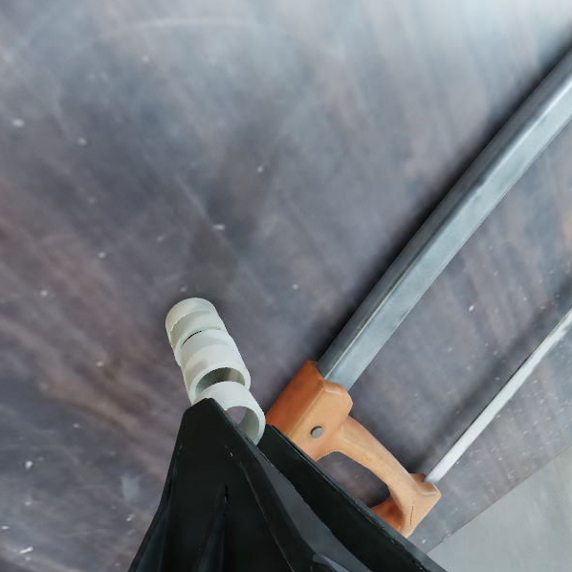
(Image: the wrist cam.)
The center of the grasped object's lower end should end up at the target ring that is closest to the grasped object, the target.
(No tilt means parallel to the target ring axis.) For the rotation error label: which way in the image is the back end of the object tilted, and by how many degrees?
Right, 6°
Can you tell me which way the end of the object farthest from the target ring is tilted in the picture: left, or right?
Right
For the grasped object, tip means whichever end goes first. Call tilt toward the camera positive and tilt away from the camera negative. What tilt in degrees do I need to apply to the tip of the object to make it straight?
+7°
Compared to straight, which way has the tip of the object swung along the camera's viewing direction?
Away from the camera
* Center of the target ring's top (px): [220, 388]
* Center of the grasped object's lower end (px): [221, 411]
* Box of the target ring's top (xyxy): [189, 362, 250, 413]
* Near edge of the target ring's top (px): [212, 365]
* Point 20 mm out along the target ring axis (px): [237, 434]
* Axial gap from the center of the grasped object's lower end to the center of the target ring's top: 9 mm
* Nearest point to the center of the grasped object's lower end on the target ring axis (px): [227, 409]
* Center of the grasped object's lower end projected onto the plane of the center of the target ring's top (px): [214, 390]
